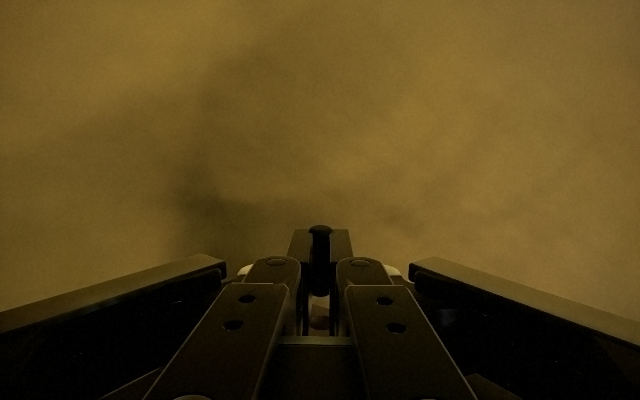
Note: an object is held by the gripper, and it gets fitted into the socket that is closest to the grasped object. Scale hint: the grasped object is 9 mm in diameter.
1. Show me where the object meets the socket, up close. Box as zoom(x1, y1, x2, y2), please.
zoom(230, 200, 380, 350)
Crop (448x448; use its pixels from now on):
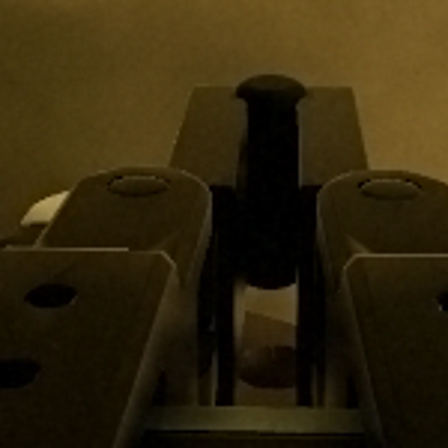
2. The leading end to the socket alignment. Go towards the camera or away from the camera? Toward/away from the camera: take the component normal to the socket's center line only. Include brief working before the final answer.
Leading end at (269, 277), socket at (274, 366)
Gap along the axis ≈ 9.8 mm
Pushed straight in, it lands at (269, 351)
Its miss has a component of 15.2 px away from the camera
Scale that way ≈ 4.44 px/mm
Offset = 15.2 / 4.44 = 3.4 mm
=> towards
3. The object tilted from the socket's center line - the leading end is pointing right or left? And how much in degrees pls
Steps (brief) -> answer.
Leading end at (269, 277)
20 mm back along its center line: (270, 120)
If it were straight, that would be at (269, 119)
The difference has a component of 1.1 px right
At about 8.65 px/mm, that's 1.1 / 8.65 = 0.1 mm
Its tail end leans asin(0.1 / 20) = 0° that way
=> 0°
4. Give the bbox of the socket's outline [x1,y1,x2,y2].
[233, 345, 315, 389]
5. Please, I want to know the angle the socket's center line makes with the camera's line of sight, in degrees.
59°
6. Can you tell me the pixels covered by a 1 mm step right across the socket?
8.4
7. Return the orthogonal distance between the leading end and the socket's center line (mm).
3.5 mm
